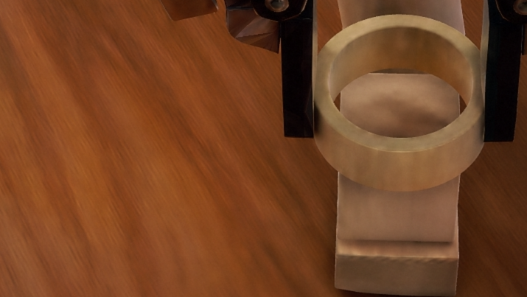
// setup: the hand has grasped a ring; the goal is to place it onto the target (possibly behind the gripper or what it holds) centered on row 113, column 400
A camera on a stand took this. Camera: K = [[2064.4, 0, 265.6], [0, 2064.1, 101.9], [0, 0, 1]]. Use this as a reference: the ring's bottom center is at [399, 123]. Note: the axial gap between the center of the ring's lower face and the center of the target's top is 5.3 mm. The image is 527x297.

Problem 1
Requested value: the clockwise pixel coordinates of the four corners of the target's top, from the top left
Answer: [340, 71], [459, 73], [463, 158], [339, 155]
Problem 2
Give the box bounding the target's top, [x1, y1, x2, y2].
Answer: [339, 71, 463, 158]
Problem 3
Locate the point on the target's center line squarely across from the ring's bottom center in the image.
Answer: [401, 97]
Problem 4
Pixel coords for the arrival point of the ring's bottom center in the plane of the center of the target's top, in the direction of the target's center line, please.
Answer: [398, 139]
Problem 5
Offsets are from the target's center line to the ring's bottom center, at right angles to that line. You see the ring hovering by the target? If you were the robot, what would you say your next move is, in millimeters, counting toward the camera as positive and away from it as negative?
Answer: -9 mm
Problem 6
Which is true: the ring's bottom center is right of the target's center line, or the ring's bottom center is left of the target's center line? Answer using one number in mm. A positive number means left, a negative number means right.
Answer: 0
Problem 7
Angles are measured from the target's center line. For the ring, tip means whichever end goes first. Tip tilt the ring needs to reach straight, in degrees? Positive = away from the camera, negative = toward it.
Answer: -7°
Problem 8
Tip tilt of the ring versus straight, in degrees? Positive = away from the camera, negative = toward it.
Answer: +7°
